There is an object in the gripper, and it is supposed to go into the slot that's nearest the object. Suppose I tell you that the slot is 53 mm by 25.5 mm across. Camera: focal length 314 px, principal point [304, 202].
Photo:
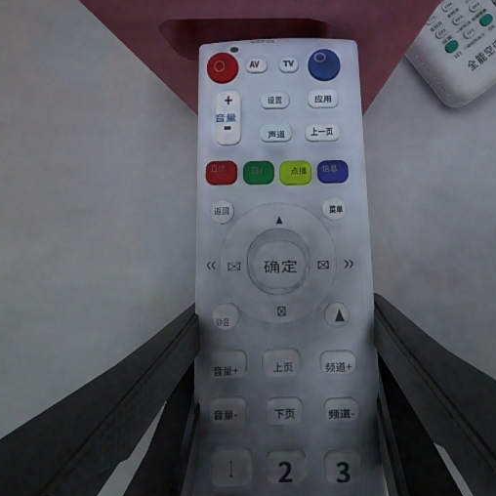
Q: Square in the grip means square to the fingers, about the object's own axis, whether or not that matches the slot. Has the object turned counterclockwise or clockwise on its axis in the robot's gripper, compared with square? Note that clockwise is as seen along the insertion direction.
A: Counterclockwise
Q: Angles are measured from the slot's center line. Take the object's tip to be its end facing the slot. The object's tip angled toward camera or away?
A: away
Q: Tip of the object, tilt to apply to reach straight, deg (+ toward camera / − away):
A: 6°
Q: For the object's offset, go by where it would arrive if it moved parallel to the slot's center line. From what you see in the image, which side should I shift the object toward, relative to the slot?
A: The left
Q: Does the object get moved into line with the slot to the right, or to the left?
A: left
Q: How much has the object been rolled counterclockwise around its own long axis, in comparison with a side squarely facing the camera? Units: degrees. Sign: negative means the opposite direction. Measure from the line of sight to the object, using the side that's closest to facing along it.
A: 4
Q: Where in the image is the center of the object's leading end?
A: [279, 51]
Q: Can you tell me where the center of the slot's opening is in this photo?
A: [249, 42]
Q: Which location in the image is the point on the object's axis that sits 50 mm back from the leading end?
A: [283, 201]
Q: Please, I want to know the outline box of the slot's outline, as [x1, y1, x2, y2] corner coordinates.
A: [159, 18, 332, 61]
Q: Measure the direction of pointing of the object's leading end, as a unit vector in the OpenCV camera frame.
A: [-0.03, -0.99, 0.14]
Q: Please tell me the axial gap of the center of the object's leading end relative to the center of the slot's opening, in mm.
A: 3.1 mm
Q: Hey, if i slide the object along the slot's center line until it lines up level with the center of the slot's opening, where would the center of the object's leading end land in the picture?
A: [279, 42]
